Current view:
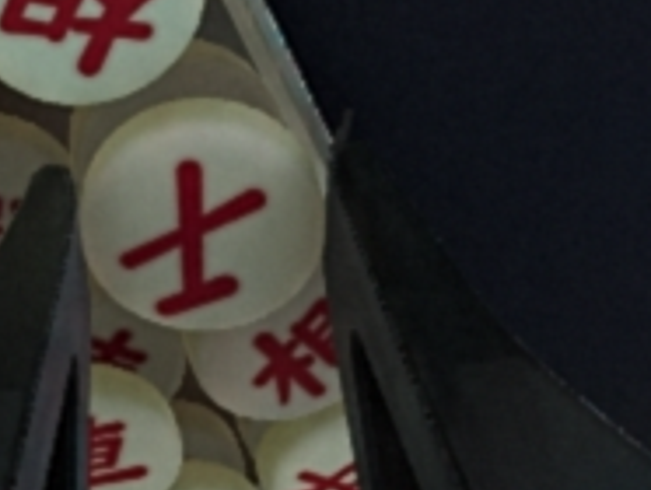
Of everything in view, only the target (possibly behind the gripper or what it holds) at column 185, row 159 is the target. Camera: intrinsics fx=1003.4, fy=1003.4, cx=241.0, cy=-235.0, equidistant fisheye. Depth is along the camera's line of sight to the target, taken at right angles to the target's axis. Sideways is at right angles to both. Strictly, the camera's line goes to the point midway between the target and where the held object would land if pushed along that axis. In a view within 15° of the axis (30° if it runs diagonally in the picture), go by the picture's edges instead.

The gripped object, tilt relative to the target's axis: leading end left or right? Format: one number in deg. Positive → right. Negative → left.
11
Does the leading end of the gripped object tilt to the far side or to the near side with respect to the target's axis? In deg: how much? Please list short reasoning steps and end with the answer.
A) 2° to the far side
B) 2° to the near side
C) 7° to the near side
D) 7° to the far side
Leading end at (201, 198)
10 mm back along its center line: (203, 241)
If it were straight, that would be at (225, 243)
The difference has a component of 10.2 px to the near side
At about 7.62 px/mm, that's 10.2 / 7.62 = 1.3 mm
Its rear end leans asin(1.3 / 10) = 7° that way, so its leading end points to the far side
Answer: D
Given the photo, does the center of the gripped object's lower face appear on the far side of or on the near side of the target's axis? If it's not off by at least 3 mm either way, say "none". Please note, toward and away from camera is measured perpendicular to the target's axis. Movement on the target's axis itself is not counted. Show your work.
Leading end at (201, 198), target at (185, 159)
Gap along the axis ≈ 8.7 mm
Pushed straight on, it lands at (183, 164)
Its miss has a component of 3.4 px to the far side
Scale that way ≈ 7.01 px/mm
Offset = 3.4 / 7.01 = 0.5 mm
Answer: none
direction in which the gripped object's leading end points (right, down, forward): [-0.06, -0.04, 1.00]
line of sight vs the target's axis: 31°
